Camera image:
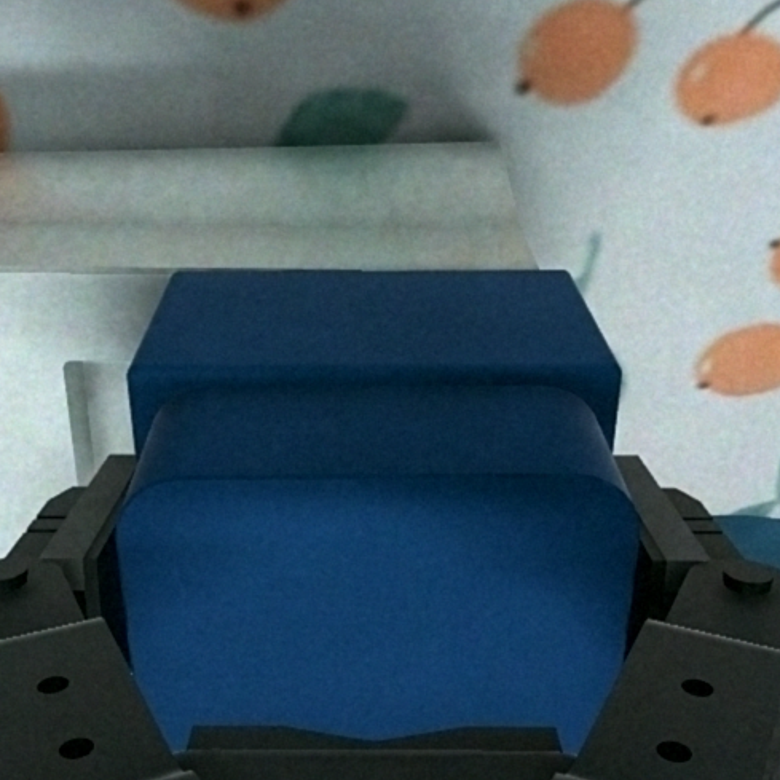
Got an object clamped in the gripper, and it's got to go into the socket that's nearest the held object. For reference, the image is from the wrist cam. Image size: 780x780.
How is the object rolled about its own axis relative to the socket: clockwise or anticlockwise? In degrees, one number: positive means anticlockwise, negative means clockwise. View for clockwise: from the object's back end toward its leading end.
1.0

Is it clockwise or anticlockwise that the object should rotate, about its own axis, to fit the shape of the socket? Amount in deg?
1.0° clockwise

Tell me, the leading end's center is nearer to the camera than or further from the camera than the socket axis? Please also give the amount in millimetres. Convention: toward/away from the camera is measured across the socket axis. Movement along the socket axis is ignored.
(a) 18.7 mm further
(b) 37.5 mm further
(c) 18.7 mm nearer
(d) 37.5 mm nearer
c

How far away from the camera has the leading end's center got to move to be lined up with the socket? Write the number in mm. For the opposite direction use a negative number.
18.7

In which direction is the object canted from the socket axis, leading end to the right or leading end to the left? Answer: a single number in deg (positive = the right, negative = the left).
0.2

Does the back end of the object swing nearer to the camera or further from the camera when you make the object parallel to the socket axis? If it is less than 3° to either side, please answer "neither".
neither
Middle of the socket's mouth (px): (262, 523)
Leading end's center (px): (370, 442)
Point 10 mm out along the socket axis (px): (257, 557)
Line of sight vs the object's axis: 29.5°
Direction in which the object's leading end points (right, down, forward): [-0.01, -0.43, 0.90]
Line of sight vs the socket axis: 35.3°
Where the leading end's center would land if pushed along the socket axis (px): (370, 439)
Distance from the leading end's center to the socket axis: 25.9 mm
